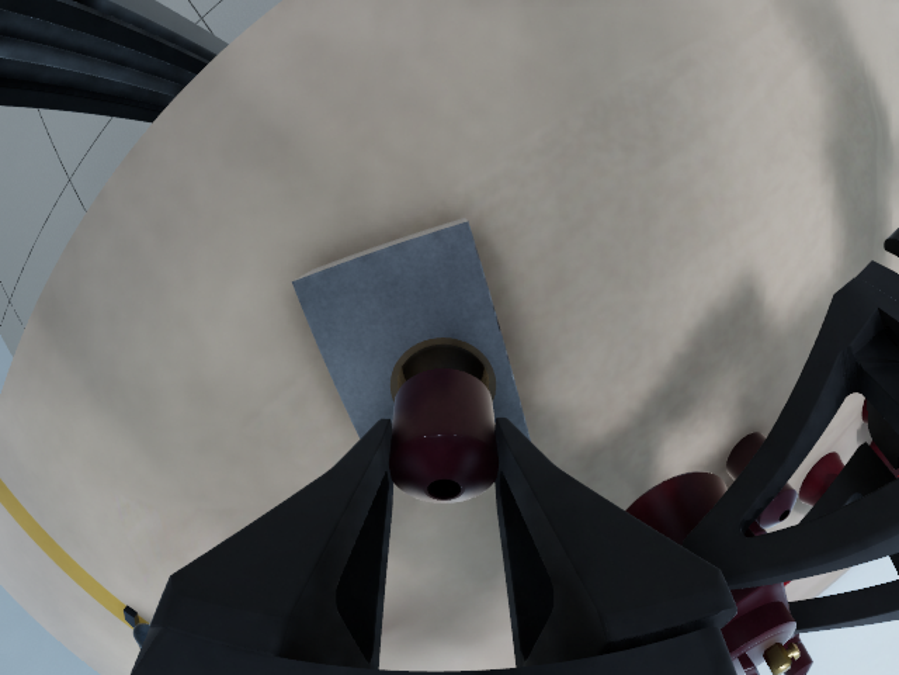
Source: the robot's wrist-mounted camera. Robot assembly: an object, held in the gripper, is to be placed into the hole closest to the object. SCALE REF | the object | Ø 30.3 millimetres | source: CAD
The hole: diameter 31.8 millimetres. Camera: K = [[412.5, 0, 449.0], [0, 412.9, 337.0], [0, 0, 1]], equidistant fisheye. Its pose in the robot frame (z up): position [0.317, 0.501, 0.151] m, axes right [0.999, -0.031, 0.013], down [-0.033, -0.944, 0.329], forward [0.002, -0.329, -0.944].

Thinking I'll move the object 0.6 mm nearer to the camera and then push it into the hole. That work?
No. That move goes the wrong way. Swing the object's rear end 13° nearer to the camera, pivoting on its leading end. Shift the object 0.6 mm further from the camera. Then push it straight in.

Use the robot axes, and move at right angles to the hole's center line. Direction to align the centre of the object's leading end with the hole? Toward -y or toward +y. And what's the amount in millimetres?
-y, 0.6 mm

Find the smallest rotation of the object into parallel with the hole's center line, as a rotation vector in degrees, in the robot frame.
[-13, 0, 0]

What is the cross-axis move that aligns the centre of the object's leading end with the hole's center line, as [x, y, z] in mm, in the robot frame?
[-0.1, -0.6, 0.0]

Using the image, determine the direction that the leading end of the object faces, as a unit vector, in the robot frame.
[0.00, 0.23, -0.97]

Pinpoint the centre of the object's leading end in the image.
[443, 406]

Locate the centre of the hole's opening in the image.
[443, 387]

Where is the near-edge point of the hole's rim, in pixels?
[443, 344]

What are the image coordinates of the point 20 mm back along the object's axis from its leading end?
[443, 455]

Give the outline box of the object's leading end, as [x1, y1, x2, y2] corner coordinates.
[394, 367, 492, 440]

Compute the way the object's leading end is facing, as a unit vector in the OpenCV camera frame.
[-0.02, -0.53, 0.85]

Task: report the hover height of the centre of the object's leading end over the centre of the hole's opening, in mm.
14.6 mm

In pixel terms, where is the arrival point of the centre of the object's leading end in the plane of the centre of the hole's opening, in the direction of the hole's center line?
[443, 386]
